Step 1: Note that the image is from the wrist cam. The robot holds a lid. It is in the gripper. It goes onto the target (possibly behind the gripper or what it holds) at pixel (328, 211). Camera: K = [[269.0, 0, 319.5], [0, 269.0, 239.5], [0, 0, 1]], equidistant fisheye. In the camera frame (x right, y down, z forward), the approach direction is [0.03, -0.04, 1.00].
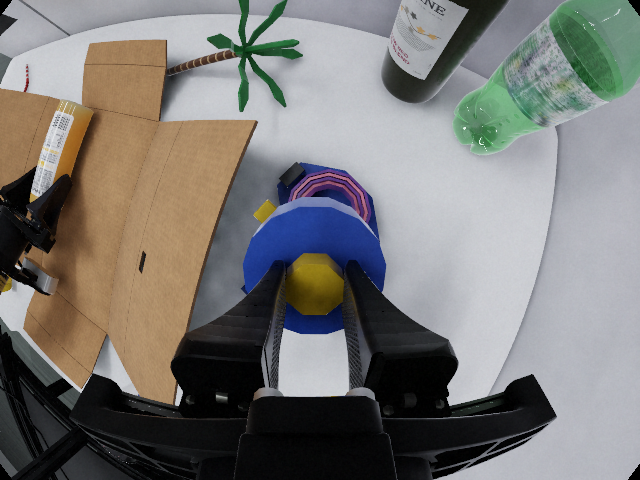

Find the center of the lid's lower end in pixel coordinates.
(314, 257)
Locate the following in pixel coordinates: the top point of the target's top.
(328, 169)
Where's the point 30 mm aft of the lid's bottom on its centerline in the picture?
(314, 281)
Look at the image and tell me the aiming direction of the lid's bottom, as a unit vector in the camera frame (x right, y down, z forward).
[-0.02, -0.32, 0.95]
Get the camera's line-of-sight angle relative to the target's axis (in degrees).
4°
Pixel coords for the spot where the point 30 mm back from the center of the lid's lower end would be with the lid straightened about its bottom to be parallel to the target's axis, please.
(311, 264)
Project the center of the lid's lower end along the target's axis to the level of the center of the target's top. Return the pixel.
(317, 251)
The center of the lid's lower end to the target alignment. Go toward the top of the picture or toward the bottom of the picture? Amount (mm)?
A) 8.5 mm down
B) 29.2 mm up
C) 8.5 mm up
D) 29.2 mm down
B
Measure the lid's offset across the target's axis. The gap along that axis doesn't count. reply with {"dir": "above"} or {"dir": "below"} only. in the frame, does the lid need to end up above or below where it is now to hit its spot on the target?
{"dir": "above"}
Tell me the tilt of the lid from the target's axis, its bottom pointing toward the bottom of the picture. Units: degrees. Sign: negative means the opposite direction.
-17
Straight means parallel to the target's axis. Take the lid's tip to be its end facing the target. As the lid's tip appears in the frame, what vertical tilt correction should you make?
Tip tilted down
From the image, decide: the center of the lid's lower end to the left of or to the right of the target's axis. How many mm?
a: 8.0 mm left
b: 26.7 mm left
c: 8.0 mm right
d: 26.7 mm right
a
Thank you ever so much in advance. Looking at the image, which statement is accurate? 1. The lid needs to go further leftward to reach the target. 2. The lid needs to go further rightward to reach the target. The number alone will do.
2
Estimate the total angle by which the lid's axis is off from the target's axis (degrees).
17°
